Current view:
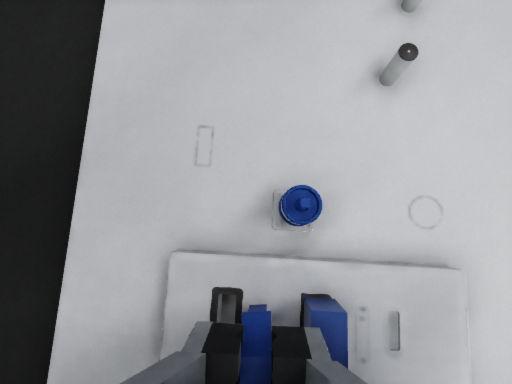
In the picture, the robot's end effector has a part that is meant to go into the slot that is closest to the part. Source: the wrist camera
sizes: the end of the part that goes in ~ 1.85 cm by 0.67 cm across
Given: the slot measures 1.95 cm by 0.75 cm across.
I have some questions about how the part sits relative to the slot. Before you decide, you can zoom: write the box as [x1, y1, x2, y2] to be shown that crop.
[180, 244, 320, 384]
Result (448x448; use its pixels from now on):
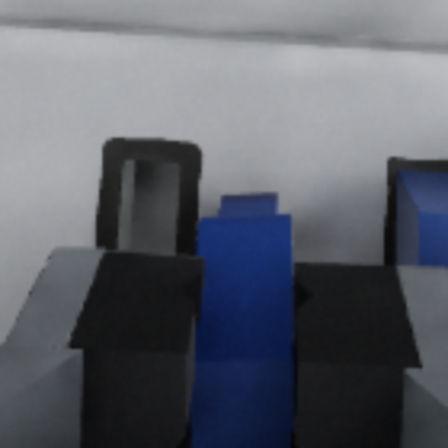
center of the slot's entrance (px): [145, 243]
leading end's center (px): [253, 273]
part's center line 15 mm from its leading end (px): [248, 345]
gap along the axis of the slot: 4 mm
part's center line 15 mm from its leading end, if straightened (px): [248, 331]
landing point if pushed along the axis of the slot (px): [254, 262]
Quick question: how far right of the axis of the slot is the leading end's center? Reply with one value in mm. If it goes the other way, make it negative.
13
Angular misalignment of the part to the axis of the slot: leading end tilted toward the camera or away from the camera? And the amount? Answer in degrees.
toward, 5°
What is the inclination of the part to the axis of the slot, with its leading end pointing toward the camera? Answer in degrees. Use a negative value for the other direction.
5
